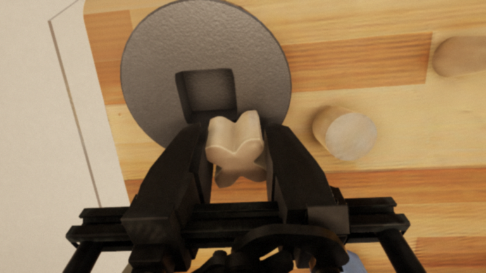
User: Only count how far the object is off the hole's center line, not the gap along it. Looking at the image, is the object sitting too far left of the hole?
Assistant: No
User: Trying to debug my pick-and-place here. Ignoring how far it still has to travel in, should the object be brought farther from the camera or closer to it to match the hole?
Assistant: Closer
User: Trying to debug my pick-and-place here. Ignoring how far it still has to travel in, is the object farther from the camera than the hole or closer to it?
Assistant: Farther
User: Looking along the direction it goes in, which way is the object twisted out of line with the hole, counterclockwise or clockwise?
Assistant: It's twisted 7.6° counterclockwise out of line.
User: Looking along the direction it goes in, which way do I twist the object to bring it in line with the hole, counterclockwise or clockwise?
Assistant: Twist it 7.6° clockwise.
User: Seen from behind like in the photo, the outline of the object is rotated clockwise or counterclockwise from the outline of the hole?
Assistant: counterclockwise
